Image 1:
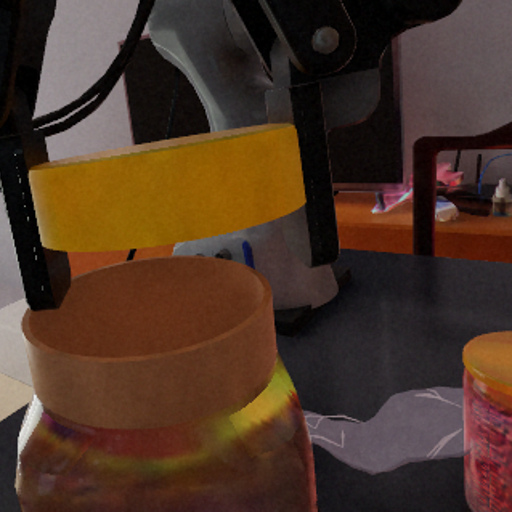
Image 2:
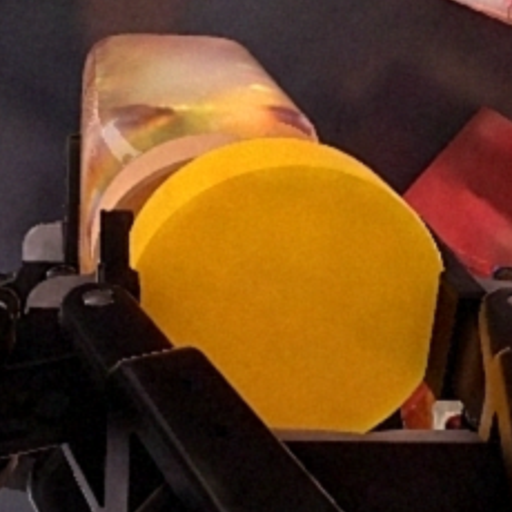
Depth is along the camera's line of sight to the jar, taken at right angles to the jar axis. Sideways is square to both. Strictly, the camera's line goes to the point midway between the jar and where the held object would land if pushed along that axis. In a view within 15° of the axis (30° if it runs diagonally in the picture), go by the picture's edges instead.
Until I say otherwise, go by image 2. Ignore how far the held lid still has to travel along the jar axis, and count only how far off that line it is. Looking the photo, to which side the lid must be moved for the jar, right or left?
Left
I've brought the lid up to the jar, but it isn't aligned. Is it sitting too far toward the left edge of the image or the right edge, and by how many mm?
The right edge, 9.7 mm
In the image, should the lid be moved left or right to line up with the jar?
Left
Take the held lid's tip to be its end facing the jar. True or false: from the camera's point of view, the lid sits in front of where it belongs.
True
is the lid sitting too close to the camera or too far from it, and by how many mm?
too close to the camera, 2.8 mm
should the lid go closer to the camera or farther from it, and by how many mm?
farther from the camera, 2.8 mm
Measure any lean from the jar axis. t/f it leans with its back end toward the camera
true
